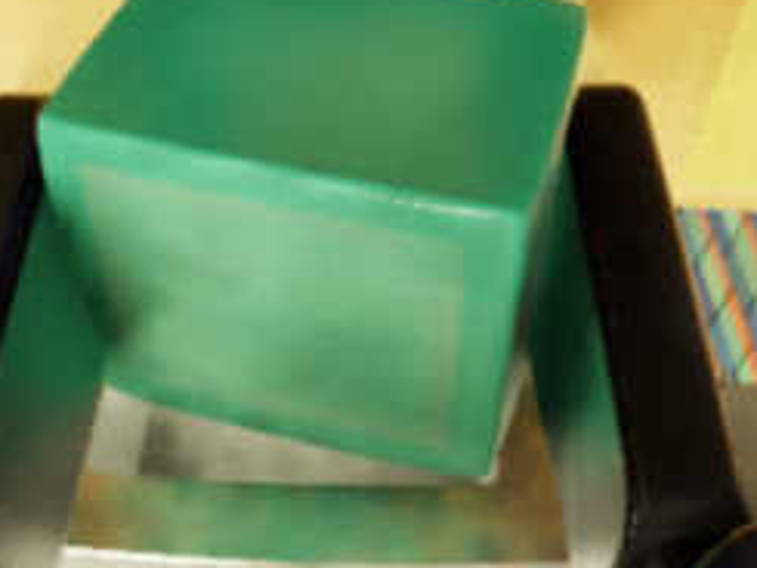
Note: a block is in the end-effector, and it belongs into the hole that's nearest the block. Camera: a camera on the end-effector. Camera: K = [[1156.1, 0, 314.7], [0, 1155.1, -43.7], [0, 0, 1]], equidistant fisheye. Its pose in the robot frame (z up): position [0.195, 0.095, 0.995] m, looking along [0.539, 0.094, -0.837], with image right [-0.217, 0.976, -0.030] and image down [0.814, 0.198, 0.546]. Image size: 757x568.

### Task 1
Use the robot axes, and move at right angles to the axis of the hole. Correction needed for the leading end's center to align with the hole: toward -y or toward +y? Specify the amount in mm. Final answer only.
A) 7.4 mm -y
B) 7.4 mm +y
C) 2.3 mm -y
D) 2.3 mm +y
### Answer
C

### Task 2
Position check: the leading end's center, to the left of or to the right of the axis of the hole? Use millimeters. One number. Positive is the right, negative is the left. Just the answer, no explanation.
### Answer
2.4

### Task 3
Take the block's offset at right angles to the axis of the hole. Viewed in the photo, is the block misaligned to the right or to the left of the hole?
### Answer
Right

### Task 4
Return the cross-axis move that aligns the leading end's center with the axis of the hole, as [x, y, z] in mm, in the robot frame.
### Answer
[0.5, -2.3, 0.2]

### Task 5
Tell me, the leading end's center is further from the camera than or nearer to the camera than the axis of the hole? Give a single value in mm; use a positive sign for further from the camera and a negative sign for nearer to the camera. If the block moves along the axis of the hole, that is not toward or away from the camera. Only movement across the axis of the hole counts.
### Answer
0.1

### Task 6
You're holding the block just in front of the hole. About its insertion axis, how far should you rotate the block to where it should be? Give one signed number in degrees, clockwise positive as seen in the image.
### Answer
-14°

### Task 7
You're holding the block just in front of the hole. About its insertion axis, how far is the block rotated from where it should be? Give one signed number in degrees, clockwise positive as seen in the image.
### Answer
+14°

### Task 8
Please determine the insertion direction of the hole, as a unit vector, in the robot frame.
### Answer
[0.97, 0.23, 0.00]

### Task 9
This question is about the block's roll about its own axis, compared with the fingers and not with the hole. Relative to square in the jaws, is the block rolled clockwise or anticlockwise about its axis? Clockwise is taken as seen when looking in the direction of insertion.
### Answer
Clockwise

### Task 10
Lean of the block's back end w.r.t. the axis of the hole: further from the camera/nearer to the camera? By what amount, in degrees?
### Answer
0°

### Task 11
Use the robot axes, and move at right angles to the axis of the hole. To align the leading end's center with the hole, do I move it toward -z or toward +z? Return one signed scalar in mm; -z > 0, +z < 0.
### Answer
-0.2

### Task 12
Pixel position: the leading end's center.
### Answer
(332, 346)

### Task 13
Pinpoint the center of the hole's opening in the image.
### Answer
(306, 369)

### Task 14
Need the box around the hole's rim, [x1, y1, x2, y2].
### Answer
[85, 261, 516, 485]

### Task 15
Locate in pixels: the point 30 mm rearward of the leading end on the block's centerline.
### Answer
(335, 92)

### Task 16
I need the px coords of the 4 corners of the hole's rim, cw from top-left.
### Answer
(128, 261), (497, 270), (516, 485), (85, 471)

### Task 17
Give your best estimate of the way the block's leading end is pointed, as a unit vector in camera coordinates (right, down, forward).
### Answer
[0.00, 0.83, 0.55]

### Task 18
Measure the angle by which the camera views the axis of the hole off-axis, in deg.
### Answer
36°

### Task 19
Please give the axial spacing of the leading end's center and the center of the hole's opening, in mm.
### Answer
3.4 mm

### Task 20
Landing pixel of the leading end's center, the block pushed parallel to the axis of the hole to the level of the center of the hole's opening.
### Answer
(332, 368)

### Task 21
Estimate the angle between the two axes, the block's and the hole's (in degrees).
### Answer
1°
